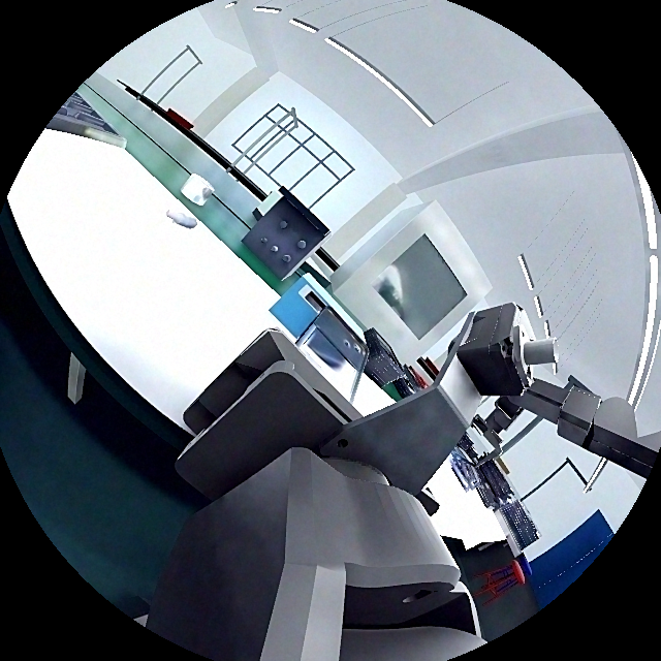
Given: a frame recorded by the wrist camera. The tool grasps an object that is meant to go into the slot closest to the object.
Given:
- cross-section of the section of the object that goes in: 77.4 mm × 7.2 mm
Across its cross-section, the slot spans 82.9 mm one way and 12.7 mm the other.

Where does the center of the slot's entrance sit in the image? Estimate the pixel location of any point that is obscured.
(330, 318)
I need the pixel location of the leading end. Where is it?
(347, 328)
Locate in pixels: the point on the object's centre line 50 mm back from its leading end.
(336, 349)
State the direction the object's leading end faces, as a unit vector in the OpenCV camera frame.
[0.29, -0.45, 0.85]
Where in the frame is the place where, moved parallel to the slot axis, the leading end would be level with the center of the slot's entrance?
(347, 325)
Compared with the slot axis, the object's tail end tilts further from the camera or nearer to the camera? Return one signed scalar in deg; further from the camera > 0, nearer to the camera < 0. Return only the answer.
10
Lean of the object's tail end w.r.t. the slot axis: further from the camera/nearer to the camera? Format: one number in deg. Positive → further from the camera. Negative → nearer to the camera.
10
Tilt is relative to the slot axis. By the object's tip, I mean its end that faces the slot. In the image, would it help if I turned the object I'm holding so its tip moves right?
No
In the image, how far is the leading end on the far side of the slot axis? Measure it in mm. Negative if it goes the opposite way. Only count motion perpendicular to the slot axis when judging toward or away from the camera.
9
